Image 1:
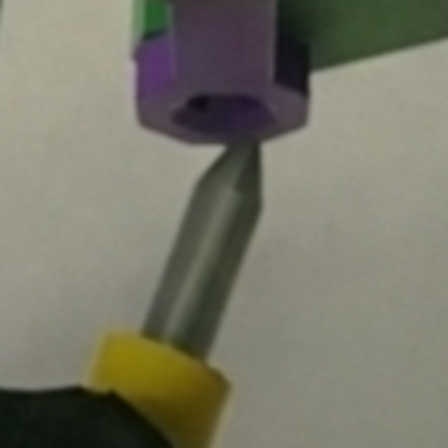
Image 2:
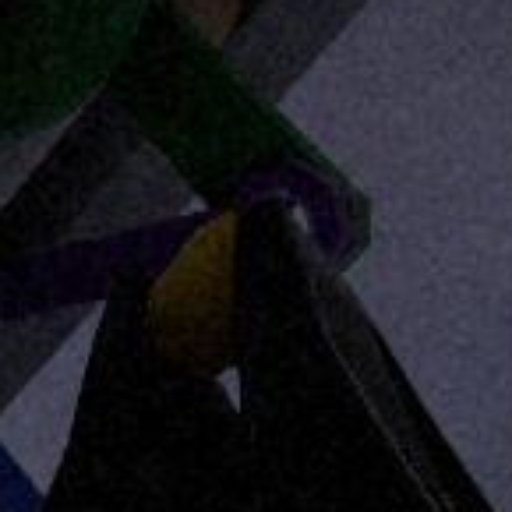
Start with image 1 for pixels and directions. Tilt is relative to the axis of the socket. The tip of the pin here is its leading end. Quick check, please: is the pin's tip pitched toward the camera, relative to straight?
Yes

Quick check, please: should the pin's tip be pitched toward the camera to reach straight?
No

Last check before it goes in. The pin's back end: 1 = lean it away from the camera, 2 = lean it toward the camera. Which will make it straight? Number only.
2

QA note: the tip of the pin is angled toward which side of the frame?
Right

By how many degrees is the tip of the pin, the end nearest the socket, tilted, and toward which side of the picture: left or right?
21° to the right

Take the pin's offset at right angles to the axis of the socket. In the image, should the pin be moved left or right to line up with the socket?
Left

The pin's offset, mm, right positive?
2.8 mm

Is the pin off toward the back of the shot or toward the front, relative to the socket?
Toward the back

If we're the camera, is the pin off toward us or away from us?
away from us
